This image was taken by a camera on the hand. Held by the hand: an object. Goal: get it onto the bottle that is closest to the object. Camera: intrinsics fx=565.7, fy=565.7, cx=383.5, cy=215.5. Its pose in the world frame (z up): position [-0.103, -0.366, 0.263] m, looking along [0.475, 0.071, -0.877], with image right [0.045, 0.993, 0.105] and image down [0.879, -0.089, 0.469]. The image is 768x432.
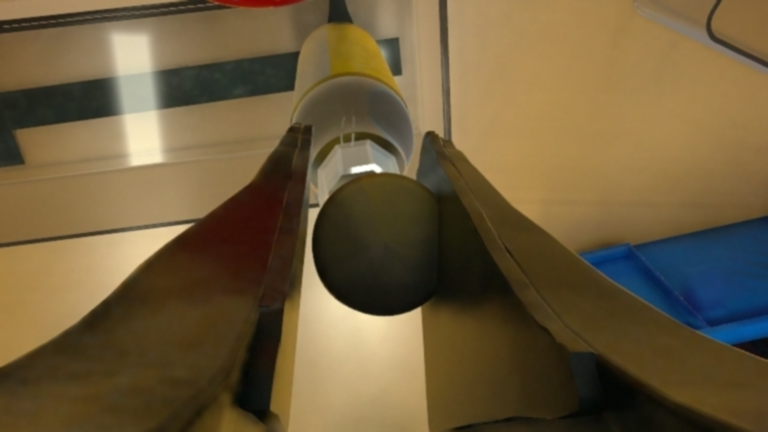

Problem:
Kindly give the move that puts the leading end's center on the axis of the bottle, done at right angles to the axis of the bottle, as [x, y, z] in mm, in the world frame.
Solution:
[-5.0, -1.5, 0.0]
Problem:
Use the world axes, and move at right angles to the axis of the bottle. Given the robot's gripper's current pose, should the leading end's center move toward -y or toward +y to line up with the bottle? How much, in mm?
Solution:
-y, 1.5 mm
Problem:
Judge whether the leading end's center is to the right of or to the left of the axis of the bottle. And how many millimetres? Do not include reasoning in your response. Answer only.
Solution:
Right, 1.1 mm
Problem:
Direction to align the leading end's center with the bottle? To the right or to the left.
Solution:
Left
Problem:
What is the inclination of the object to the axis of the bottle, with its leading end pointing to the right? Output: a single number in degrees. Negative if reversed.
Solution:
-6
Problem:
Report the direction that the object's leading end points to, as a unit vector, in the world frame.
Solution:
[0.59, -0.05, -0.81]
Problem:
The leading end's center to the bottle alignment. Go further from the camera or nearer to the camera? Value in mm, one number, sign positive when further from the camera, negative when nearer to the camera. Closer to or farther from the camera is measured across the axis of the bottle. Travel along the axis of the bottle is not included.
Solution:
-5.1
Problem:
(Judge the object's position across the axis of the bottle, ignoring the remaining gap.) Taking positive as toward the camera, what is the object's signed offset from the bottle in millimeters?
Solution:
-5.1 mm
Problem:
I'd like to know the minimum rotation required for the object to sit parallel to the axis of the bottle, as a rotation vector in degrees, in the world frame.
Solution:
[3, 36, 0]
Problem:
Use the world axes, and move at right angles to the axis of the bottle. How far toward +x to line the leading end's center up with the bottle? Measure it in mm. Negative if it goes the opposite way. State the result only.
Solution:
-5.0
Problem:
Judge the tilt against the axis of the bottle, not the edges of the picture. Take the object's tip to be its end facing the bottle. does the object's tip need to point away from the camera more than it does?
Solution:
no
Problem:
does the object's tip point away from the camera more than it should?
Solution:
yes
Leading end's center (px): (375, 250)
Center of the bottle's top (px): (363, 205)
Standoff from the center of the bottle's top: 12.1 mm
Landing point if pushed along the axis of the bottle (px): (370, 223)
